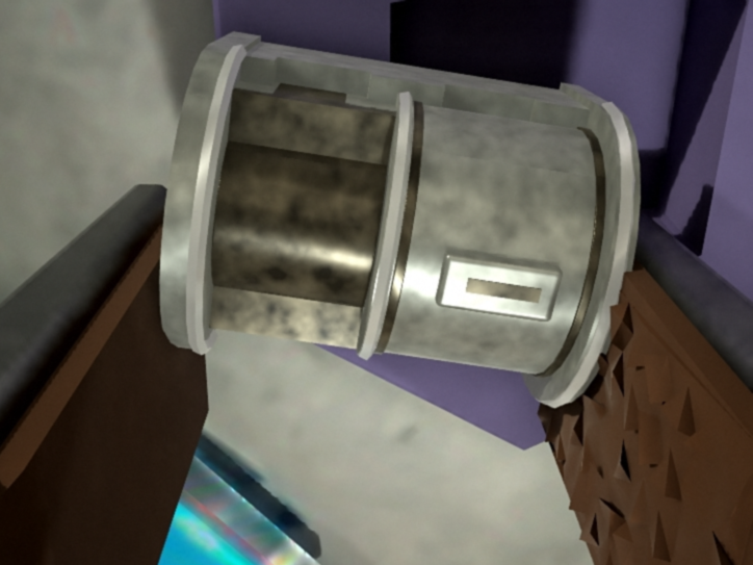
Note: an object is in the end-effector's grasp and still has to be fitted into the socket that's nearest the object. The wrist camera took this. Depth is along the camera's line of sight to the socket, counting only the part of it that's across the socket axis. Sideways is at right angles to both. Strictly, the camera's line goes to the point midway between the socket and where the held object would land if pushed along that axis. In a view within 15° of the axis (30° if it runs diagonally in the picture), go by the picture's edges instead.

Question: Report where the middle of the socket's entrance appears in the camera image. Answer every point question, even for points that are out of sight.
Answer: [555, 135]

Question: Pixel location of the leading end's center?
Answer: [385, 187]

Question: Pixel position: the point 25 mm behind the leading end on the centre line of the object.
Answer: [392, 262]

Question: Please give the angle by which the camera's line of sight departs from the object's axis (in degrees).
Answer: 14°

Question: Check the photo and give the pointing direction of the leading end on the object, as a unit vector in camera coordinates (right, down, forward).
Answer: [0.01, -0.37, 0.93]

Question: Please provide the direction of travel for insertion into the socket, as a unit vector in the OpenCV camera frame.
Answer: [0.03, -0.44, 0.90]

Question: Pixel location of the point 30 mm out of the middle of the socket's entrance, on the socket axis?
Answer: [623, 231]

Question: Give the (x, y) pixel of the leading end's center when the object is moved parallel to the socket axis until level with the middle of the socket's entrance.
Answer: [385, 174]

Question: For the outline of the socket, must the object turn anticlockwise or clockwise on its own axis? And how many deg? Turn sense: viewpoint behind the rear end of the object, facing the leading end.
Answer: Anticlockwise, 9°

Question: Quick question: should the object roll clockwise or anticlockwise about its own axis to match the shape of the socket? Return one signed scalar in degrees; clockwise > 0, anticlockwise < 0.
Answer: -9

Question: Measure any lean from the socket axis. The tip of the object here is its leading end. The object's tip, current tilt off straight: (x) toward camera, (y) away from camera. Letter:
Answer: y

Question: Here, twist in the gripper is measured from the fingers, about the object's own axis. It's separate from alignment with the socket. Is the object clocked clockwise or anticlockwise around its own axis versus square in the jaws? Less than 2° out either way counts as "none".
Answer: Clockwise
